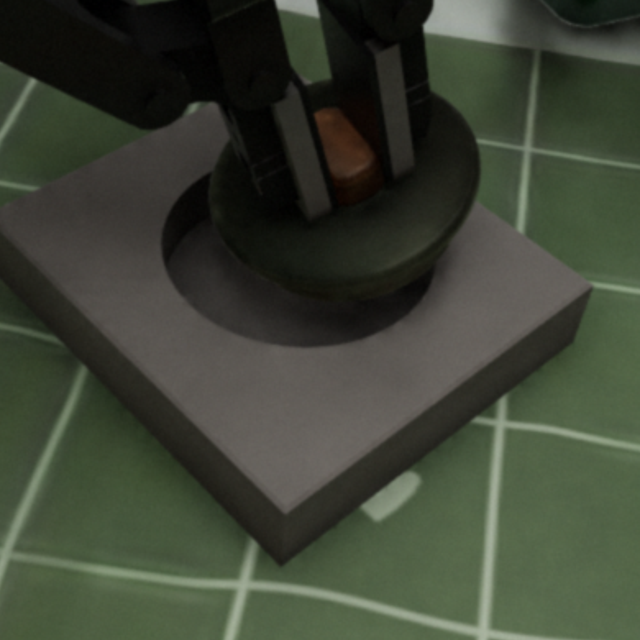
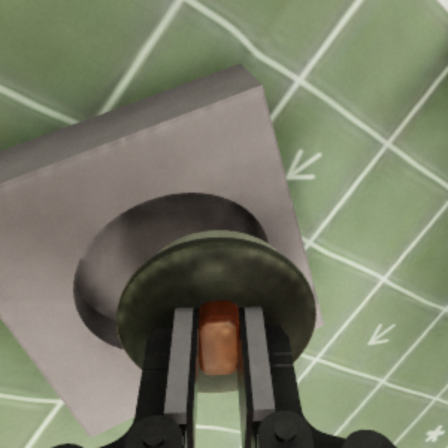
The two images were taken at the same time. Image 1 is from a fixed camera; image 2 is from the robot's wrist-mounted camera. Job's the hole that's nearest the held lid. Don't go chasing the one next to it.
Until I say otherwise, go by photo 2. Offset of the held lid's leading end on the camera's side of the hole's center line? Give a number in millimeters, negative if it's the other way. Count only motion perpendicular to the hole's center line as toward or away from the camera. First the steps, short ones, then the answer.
Photo 2: leading end at [218, 293], hole at [178, 278]
Photo 1: leading end at [351, 213], hole at [299, 242]
Let g be the gap along the axis, d the offset away from photo 2's camera, and s the offset to the right in photo 2
s ≈ 9.8 mm
In photo 2 it looks 9.1 mm out along the axis: 0.65 g + 0.76 d - 0.03 s = 9.1
In photo 1 it looks 7.3 mm out along the axis: 0.71 g - 0.5 d + 0.49 s = 7.3
Solving: g = 7.6 mm, d = 5.8 mm
Answer: -5.8

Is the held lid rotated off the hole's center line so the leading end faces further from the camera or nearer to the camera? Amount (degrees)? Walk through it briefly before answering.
Leading end at [218, 293]
20 mm back along its center line: [218, 339]
If it were straight, that would be at [237, 337]
The difference has a component of 3.8 px nearer to the camera
At about 2.4 px/mm, that's 3.8 / 2.4 = 1.6 mm
Its tail end leans asin(1.6 / 20) = 5° that way, so its leading end points further from the camera
Answer: further, 5°
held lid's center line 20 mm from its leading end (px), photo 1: [336, 152]
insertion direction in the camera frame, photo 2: [-0.37, -0.47, 0.80]
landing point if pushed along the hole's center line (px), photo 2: [211, 279]
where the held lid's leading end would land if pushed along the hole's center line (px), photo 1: [348, 237]
